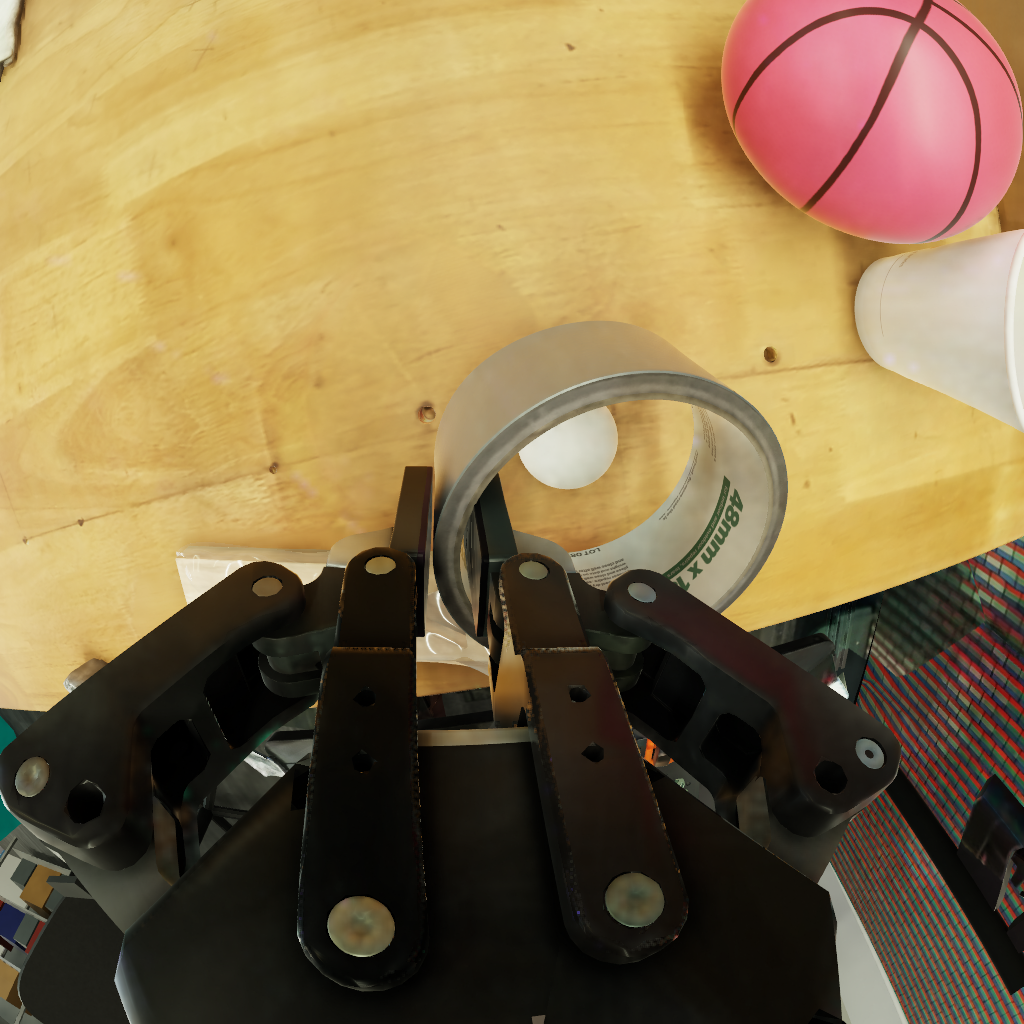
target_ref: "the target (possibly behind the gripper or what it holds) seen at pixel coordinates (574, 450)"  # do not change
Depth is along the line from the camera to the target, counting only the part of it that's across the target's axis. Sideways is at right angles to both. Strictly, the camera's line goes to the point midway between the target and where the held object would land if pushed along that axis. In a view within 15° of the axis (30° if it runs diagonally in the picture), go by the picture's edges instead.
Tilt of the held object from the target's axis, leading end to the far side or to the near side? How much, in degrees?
15° to the near side

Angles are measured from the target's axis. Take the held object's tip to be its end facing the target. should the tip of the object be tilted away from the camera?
yes
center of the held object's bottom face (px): (580, 458)
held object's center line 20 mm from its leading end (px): (597, 492)
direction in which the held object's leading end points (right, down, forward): [-0.14, -0.56, 0.82]
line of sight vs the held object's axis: 32°
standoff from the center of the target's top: 20.5 mm
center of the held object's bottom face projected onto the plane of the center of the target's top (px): (571, 443)
